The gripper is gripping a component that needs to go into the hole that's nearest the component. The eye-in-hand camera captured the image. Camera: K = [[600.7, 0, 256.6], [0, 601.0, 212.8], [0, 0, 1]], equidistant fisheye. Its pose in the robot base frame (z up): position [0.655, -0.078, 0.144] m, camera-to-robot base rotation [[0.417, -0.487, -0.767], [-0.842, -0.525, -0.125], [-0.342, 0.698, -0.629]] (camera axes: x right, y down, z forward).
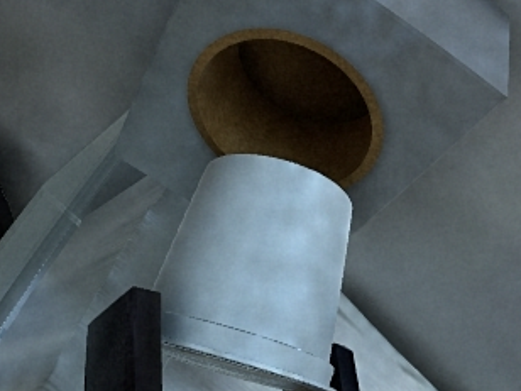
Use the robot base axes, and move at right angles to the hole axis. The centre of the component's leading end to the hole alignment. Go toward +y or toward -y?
+y

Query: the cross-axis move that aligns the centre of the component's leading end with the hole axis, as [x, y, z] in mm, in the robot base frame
[12.7, 8.9, 0.0]

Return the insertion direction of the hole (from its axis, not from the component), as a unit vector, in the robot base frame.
[0.00, 0.00, -1.00]

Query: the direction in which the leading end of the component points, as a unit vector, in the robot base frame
[0.31, 0.21, -0.93]

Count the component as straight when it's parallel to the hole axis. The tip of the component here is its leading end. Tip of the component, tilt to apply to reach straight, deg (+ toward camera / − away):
-20°

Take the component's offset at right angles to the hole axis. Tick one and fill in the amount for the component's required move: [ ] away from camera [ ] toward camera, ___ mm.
Toward camera, 14 mm

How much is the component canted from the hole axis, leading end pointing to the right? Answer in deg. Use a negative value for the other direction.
-9

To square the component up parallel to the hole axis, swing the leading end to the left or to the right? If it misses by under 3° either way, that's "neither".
right
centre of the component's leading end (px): (278, 189)
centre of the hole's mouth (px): (281, 119)
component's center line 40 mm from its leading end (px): (232, 349)
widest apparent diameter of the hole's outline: 184 px
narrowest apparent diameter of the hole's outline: 136 px
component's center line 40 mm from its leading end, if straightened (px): (215, 322)
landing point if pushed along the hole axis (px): (288, 168)
